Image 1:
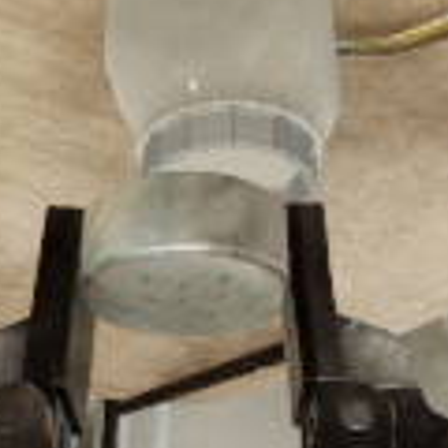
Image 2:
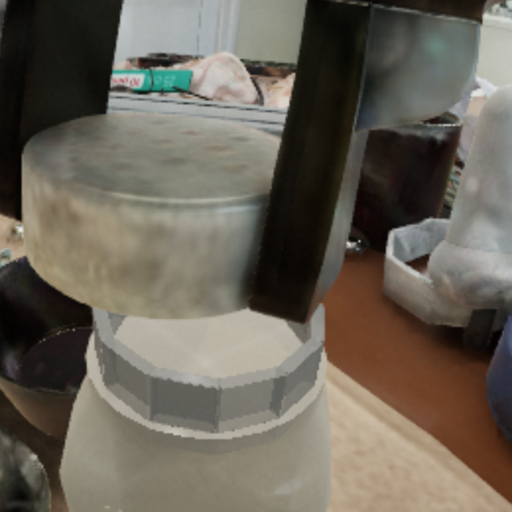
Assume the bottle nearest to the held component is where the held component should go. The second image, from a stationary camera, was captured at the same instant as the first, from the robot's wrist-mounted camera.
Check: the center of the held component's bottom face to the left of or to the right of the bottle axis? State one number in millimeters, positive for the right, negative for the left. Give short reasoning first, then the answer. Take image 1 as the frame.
Leading end at (186, 227), bottle at (229, 193)
Gap along the axis ≈ 7.9 mm
Pushed straight on, it lands at (186, 192)
Its miss has a component of 42.7 px to the left
Scale that way ≈ 4.99 px/mm
Offset = 42.7 / 4.99 = 8.6 mm
Answer: -8.6
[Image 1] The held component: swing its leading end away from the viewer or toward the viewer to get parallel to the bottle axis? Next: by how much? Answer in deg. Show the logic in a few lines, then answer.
If it were straight, the held component would be seen about 61° from end-on
It's seen about 59° from end-on
Its back end leans 61 - 59 = 2° toward the viewer, so its leading end points away from the viewer
Answer: 2° toward
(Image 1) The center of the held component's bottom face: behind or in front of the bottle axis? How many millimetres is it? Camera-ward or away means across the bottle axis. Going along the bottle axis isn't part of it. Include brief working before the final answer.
Image 1: leading end at (186, 227), bottle at (229, 193)
Image 2: leading end at (162, 246), bottle at (209, 306)
Let g be the gap along the axis, d the offset away from image 1's camera, and s the offset to the right in image 1
s ≈ -8.6 mm
In image 1 it looks 6.5 mm out along the axis: 0.85 g + 0.52 d + 0.02 s = 6.5
In image 2 it looks 8.5 mm out along the axis: 0.82 g - 0.53 d - 0.23 s = 8.5
Solving: g = 7.9 mm, d = -0.1 mm
Answer: 0.1 mm in front
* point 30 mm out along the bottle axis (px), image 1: (231, 333)
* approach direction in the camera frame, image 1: [0.00, -0.90, 0.43]
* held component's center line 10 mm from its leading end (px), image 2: (166, 183)
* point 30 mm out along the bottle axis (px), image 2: (224, 112)
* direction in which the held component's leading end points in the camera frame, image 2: [-0.12, 0.96, 0.25]
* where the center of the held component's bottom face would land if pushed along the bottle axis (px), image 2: (161, 289)
